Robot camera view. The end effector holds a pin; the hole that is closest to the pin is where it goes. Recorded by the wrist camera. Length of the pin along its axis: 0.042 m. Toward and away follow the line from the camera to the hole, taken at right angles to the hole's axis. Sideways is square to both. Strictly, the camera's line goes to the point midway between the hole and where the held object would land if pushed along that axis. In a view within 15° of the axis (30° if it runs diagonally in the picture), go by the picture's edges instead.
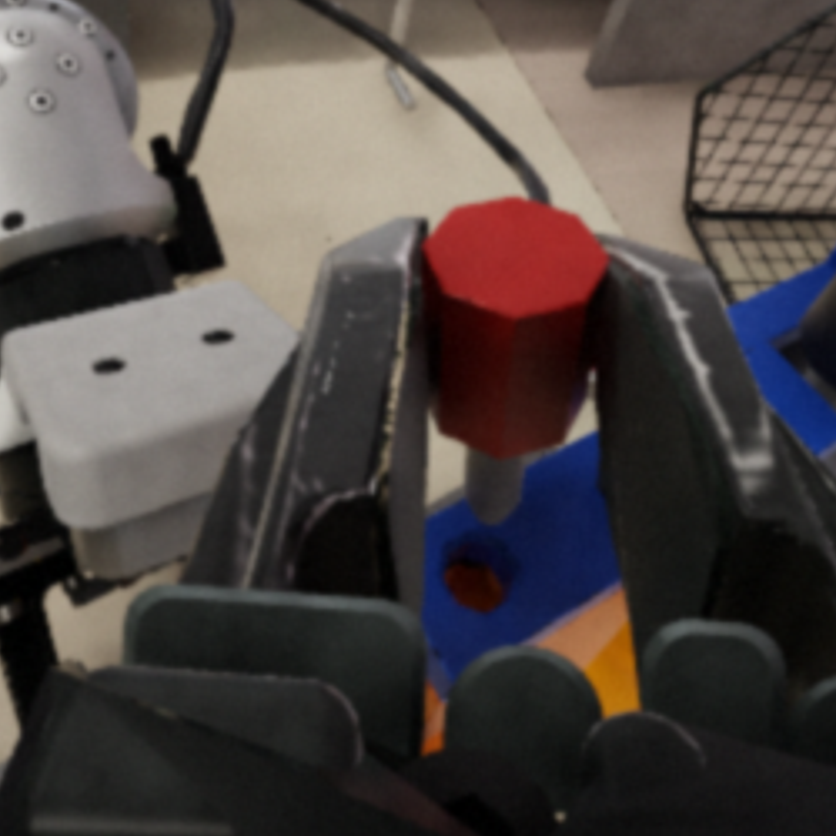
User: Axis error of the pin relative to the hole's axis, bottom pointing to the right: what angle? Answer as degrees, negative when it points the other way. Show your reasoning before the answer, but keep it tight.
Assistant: Bottom at (490, 511)
30 mm back along its center line: (507, 338)
If it were straight, that would be at (563, 370)
The difference has a component of 65.4 px to the left
At about 9.9 px/mm, that's 65.4 / 9.9 = 6.6 mm
Its top leans asin(6.6 / 30) = 13° that way, so its bottom points to the right
Answer: 13
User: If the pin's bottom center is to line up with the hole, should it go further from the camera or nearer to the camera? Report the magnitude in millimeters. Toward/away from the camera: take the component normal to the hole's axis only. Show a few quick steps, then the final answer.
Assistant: Bottom at (490, 511), hole at (480, 572)
Gap along the axis ≈ 4.0 mm
Pushed straight in, it lands at (482, 525)
Its miss has a component of 40.6 px further from the camera
Scale that way ≈ 7.37 px/mm
Offset = 40.6 / 7.37 = 5.5 mm
Answer: nearer, 5.5 mm
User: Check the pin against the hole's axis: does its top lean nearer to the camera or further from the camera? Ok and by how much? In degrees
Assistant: further, 1°
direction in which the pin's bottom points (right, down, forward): [-0.01, 0.81, 0.58]
